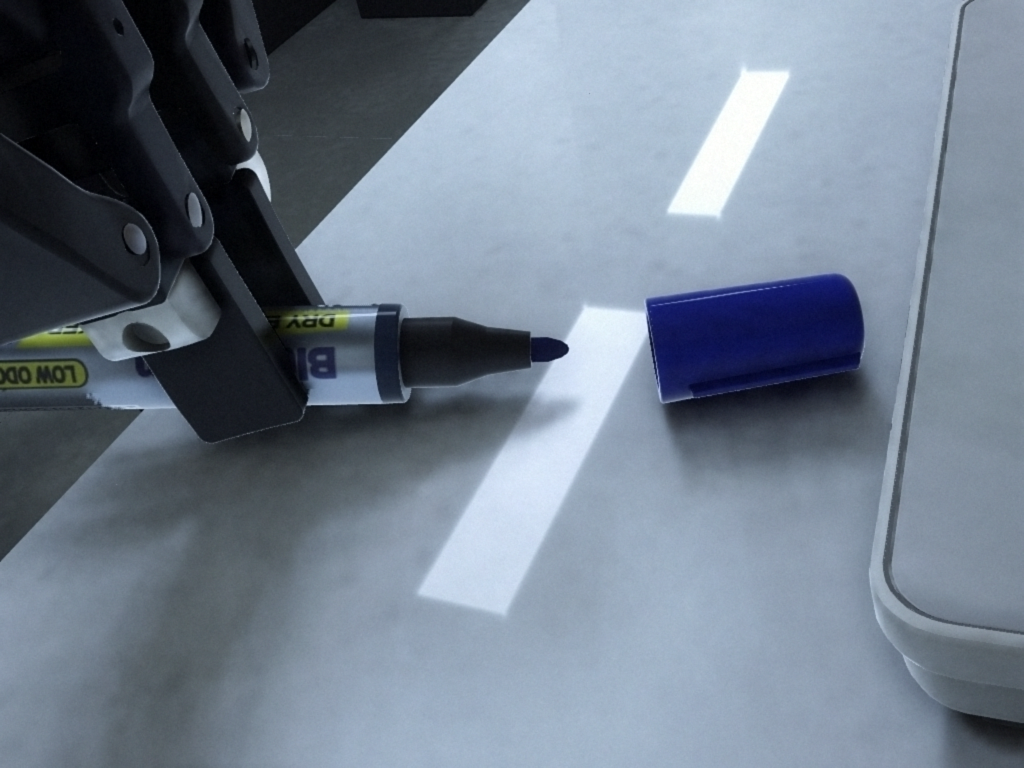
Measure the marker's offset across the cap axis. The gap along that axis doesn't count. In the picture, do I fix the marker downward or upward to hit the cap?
Fix it downward in the picture.
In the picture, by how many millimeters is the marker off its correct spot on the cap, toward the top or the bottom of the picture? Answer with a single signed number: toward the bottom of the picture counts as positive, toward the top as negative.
-2.8 mm
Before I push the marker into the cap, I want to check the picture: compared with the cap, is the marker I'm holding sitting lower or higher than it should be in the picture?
higher
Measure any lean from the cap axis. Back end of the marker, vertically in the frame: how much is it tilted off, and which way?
8°, up
